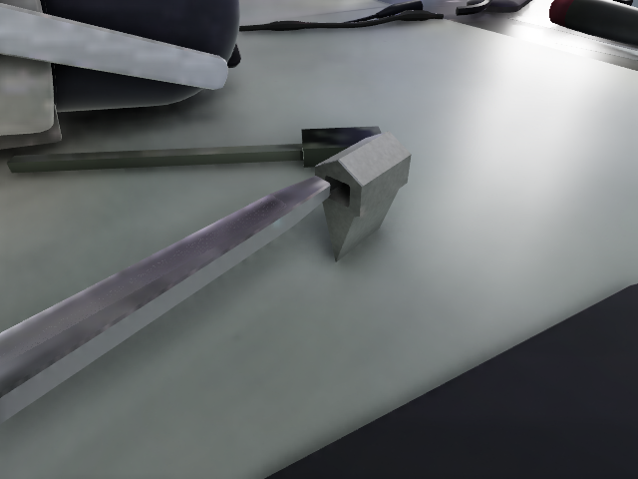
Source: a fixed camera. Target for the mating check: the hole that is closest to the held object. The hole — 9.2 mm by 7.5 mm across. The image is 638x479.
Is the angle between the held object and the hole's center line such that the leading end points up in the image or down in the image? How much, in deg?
0°
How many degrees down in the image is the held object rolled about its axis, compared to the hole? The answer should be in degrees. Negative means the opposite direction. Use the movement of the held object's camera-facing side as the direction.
7
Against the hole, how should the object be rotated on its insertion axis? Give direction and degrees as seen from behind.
Anticlockwise 7°
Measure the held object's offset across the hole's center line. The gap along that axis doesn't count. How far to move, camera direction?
1.2 mm away from the camera.
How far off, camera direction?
1.2 mm too close to the camera.
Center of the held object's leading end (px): [321, 186]
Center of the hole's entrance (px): [337, 191]
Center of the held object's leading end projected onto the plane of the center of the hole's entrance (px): [333, 179]
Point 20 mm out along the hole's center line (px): [287, 222]
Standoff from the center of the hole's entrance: 4.9 mm
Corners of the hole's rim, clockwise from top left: [325, 174], [350, 185], [349, 207], [325, 196]
